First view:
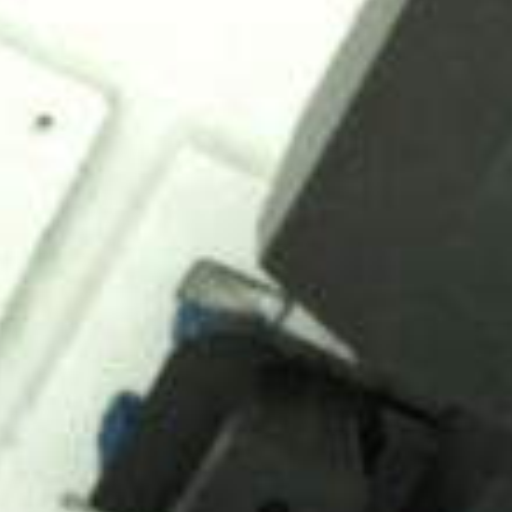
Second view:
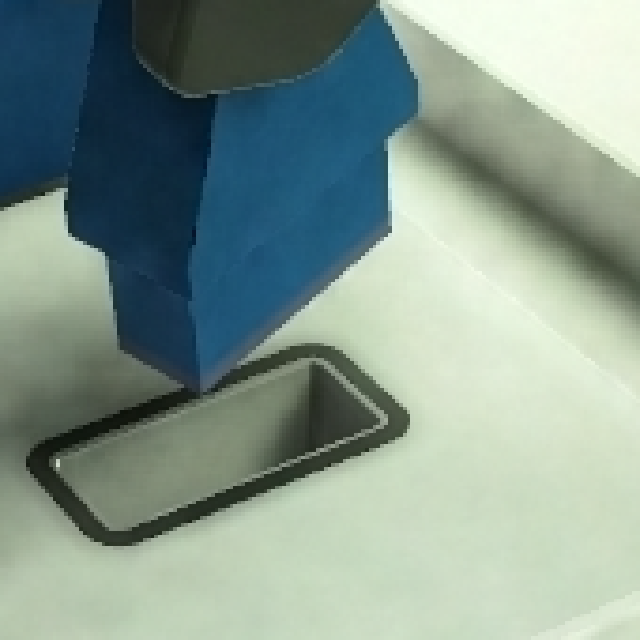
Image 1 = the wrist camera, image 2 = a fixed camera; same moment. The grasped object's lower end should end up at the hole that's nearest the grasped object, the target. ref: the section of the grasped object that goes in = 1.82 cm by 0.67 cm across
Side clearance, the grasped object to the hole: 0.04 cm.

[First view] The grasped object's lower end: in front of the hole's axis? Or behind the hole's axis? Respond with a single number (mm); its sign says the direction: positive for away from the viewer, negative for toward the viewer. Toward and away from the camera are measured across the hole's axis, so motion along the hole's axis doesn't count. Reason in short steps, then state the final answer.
The first view: leading end at [217, 323], hole at [235, 299]
The second view: leading end at [256, 289], hole at [219, 439]
Let g be the gap along the axis, d the offset away from the first view's camera, and s the offset to the right in the first view
s ≈ -4.4 mm
In the first view it looks 3.7 mm out along the axis: 0.53 g + 0.85 d + 0.02 s = 3.7
In the second view it looks 9.3 mm out along the axis: 0.77 g + 0.19 d - 0.6 s = 9.3
Solving: g = 8.9 mm, d = -1.1 mm
So: -1.1

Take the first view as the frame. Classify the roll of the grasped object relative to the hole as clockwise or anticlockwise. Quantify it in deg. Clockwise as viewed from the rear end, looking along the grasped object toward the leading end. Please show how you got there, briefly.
Across its leading end, its midline runs from [173, 320] to [261, 325]
Matched to the hole, that would run from [177, 309] to [256, 336]
So it's rolled about 16° anticlockwise
So: Anticlockwise, 16 degrees

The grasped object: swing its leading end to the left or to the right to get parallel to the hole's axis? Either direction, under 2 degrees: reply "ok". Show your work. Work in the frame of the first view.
Leading end at [217, 323]
10 mm back along its center line: [230, 351]
If it were straight, that would be at [223, 351]
The difference has a component of 7.1 px to the right
At about 5.32 px/mm, that's 7.1 / 5.32 = 1.3 mm
Its rear end leans asin(1.3 / 10) = 7° that way, so its leading end points to the left
So: Right
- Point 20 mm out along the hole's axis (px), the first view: [248, 354]
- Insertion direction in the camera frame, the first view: [-0.14, -0.38, 0.92]
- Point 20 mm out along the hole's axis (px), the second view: [218, 172]
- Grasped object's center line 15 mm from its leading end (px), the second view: [238, 100]
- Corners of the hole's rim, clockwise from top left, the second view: [52, 458], [314, 358], [384, 420], [115, 528]
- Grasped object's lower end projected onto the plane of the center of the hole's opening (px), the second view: [255, 401]
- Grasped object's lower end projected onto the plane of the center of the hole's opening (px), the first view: [213, 300]
